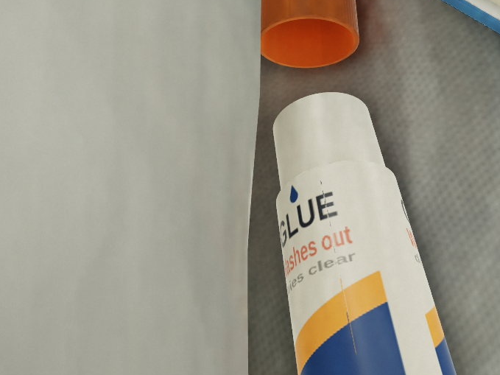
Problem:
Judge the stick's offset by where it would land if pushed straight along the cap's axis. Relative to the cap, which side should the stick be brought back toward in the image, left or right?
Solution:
Left

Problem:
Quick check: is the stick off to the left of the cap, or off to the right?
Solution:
It's off to the right.

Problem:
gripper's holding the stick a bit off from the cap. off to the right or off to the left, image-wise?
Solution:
to the right

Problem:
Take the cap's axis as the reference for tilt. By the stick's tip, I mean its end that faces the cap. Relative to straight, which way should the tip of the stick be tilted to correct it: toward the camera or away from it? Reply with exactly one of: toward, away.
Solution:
toward

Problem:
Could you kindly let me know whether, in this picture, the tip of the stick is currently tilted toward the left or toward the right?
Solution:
The tip is tilted toward the left.

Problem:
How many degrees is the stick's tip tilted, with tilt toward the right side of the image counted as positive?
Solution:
-8°

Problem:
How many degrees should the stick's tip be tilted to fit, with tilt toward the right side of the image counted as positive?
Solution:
8°
